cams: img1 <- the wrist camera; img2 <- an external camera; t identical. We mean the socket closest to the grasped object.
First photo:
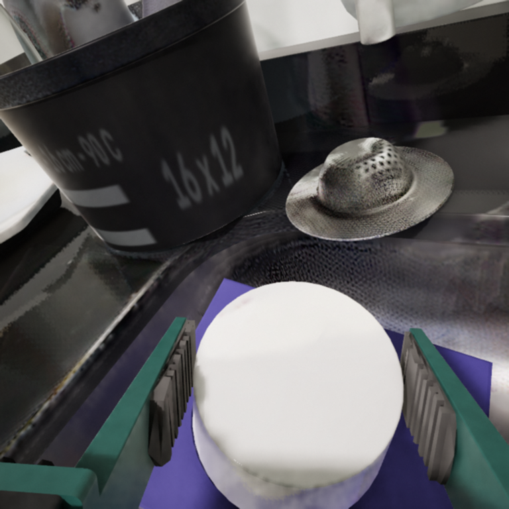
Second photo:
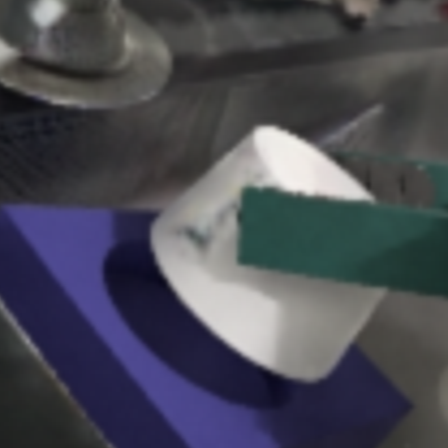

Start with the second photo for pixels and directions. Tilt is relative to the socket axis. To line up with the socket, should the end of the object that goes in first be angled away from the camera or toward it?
away

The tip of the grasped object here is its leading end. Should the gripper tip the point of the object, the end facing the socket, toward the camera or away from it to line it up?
Away from it

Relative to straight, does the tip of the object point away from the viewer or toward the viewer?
toward

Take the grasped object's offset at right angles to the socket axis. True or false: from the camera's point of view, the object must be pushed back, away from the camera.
False

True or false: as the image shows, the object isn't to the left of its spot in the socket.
True

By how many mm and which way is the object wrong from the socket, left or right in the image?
5.2 mm right

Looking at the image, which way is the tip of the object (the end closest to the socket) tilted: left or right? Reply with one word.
left
